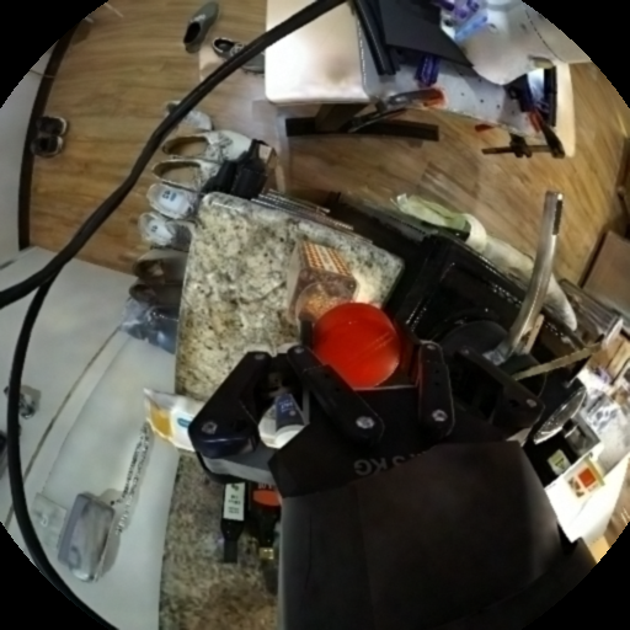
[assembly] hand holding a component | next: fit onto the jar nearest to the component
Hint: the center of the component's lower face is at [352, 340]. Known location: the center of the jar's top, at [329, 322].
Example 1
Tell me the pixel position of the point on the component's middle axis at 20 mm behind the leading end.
[357, 358]

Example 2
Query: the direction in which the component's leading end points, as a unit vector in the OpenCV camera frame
[-0.04, -0.45, 0.89]

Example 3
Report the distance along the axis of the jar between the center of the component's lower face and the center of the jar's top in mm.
36.9 mm

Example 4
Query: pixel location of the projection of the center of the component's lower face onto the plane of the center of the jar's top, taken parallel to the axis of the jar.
[341, 313]

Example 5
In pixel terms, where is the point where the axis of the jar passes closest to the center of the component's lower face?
[337, 350]

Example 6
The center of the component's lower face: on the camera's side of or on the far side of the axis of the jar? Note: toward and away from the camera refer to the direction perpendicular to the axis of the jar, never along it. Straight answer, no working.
camera's side

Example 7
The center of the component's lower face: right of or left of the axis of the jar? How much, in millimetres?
right, 11.5 mm

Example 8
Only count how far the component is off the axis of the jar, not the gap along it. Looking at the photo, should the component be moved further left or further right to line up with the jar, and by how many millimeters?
Further left, 11.5 mm

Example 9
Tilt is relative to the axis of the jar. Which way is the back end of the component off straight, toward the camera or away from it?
Toward the camera, by 4°.

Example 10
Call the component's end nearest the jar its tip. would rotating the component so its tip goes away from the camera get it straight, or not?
no
